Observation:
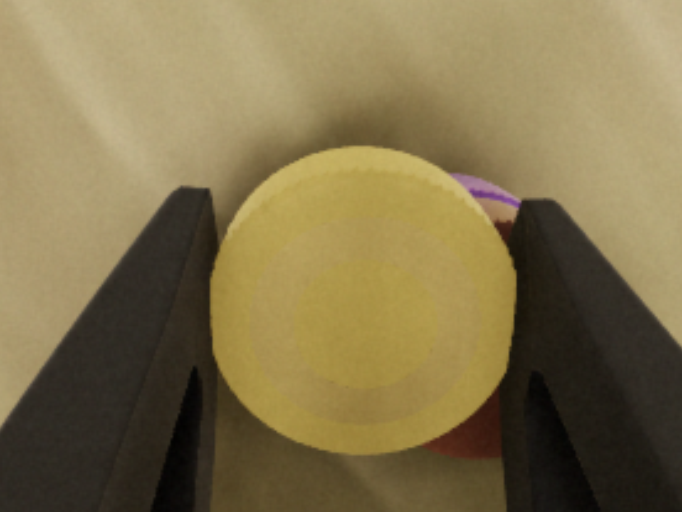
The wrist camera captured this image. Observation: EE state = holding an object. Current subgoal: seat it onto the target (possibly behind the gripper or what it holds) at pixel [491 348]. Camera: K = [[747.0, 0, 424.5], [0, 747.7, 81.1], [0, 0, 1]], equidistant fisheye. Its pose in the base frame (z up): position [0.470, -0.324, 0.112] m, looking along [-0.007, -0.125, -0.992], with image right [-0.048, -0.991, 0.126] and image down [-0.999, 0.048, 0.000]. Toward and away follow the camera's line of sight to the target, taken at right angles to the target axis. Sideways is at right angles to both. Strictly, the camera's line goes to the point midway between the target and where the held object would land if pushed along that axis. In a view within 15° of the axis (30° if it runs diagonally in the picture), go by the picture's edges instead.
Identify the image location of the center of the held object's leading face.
(361, 285)
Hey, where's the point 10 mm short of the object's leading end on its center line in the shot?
(365, 325)
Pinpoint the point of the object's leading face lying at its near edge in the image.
(304, 155)
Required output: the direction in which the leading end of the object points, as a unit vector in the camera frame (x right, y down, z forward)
[-0.12, -0.11, 0.99]
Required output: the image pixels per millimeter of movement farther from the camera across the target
8.1
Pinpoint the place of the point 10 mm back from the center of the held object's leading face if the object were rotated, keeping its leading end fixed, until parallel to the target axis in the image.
(365, 315)
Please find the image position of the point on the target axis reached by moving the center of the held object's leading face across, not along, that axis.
(496, 356)
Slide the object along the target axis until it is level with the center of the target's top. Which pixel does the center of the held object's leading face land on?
(360, 279)
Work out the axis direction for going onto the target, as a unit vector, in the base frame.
[0.00, 0.00, -1.00]
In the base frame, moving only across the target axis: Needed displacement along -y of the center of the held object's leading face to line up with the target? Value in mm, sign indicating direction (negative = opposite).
14.0
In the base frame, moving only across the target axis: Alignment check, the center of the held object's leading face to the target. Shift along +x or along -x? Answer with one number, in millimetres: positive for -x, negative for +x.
9.3
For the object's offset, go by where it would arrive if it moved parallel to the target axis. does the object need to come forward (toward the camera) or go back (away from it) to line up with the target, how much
back, 13.3 mm
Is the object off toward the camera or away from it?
toward
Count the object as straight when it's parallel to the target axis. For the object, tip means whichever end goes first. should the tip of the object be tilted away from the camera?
yes
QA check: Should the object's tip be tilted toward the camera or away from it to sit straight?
The tip should be tilted 5.5° away from the camera.
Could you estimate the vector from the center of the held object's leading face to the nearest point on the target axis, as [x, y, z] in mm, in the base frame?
[-9.3, -14.0, 0.0]
